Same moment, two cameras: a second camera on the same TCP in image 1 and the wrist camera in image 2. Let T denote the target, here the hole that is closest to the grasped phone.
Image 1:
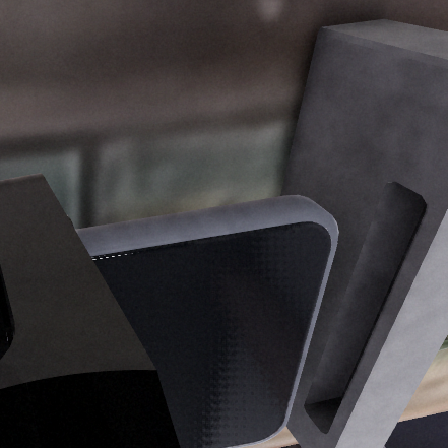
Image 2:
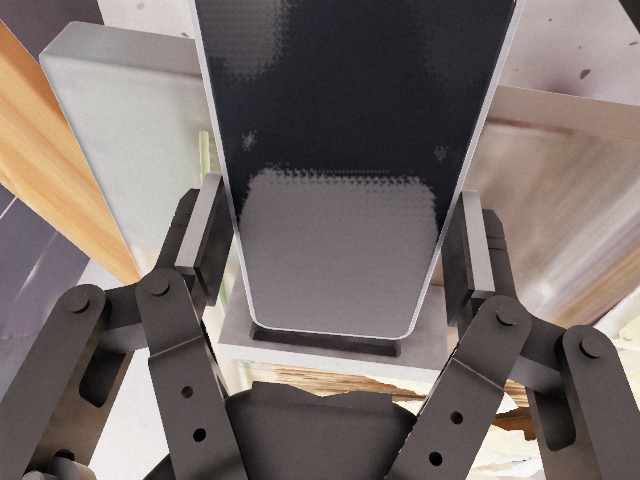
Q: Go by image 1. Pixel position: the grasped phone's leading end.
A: (303, 333)
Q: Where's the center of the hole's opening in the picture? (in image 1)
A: (352, 327)
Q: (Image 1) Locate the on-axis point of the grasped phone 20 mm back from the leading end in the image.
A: (219, 348)
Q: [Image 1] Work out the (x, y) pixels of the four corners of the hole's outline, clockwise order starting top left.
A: (388, 177), (430, 200), (325, 437), (302, 408)
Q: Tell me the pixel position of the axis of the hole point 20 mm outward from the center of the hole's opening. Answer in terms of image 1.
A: (274, 344)
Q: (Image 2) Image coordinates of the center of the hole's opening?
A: (325, 338)
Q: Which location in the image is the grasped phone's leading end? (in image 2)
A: (330, 327)
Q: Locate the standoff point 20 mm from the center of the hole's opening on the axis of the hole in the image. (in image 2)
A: (327, 319)
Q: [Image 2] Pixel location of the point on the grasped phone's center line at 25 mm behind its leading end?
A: (332, 295)
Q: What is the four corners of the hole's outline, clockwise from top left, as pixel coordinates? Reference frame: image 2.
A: (252, 319), (400, 337), (400, 358), (248, 339)
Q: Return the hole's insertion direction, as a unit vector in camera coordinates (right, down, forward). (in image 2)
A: [-0.03, 0.60, 0.80]
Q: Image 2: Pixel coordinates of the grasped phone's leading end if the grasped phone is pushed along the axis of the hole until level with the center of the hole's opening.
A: (329, 339)
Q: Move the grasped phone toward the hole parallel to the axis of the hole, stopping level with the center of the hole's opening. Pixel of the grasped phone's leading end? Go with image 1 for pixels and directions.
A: (355, 322)
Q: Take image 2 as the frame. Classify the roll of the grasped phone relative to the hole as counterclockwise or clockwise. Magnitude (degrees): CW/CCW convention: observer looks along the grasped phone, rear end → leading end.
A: Counterclockwise, 1°
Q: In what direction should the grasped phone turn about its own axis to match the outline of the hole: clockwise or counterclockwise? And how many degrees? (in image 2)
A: Clockwise, 1°
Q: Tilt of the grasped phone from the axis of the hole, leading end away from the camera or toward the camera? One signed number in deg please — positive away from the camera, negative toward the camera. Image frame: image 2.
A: -5
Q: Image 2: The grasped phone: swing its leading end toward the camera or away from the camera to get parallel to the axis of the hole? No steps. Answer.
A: Away
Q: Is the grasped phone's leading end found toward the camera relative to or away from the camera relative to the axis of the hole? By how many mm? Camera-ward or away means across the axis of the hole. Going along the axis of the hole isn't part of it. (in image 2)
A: Toward, 0.3 mm
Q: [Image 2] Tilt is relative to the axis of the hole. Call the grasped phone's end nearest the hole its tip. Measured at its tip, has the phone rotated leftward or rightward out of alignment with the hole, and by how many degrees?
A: Rightward, 2°
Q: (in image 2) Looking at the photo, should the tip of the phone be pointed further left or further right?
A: It should be pointed further left.
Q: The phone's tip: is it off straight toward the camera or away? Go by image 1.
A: Toward, by 4°.
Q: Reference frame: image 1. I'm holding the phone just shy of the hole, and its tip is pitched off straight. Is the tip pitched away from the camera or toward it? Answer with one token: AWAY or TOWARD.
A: TOWARD
